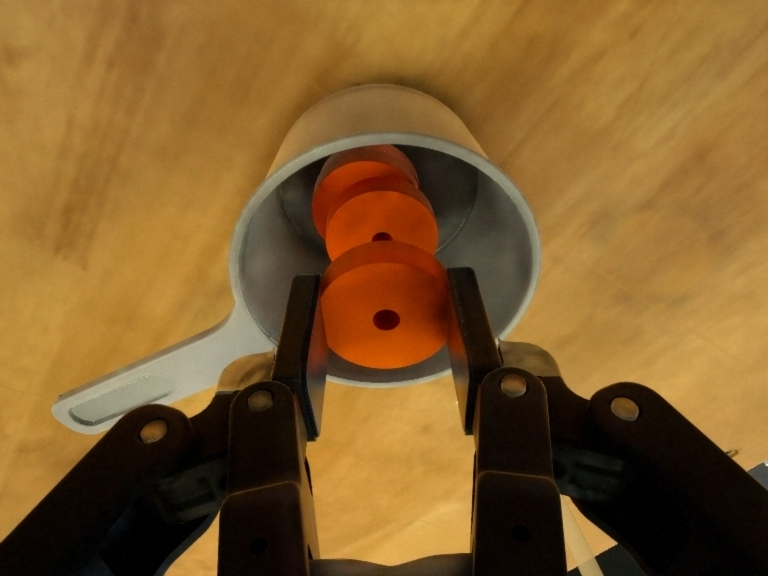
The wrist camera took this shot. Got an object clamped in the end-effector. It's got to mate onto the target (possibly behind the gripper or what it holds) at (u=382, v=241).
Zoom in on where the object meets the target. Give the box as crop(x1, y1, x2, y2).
crop(210, 130, 500, 420)
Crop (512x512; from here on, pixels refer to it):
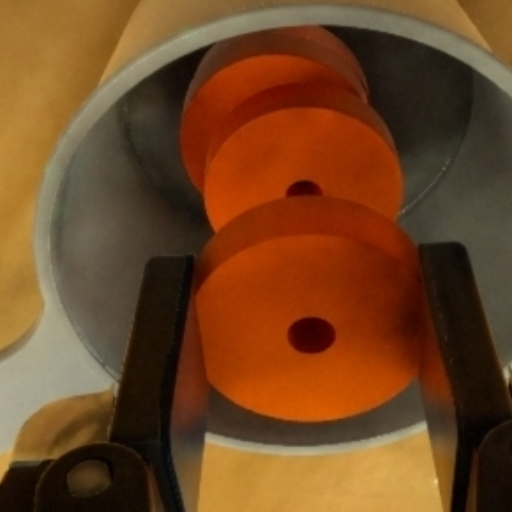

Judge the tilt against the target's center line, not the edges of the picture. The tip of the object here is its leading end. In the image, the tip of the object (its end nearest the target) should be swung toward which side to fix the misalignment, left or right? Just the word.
left

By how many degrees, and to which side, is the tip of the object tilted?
1.8° to the right

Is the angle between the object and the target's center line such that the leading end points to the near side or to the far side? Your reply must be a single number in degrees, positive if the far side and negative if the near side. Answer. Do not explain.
-0.4

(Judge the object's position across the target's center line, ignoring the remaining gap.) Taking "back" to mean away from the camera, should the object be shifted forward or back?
back

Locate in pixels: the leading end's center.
(310, 293)

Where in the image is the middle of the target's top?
(304, 197)

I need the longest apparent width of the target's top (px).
200 px

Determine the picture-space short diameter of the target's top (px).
168 px

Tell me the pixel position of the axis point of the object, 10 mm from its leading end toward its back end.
(311, 336)

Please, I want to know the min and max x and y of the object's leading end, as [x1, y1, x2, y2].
[193, 194, 427, 378]

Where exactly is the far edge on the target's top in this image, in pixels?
(310, 277)

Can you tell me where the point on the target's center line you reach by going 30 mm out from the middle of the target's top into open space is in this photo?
(312, 299)

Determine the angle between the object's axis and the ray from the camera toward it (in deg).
38.6°

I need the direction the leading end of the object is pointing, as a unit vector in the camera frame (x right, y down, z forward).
[-0.01, -0.61, 0.79]

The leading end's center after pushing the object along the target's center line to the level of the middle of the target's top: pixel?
(302, 188)

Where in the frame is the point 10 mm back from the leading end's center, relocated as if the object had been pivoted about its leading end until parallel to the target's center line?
(313, 335)
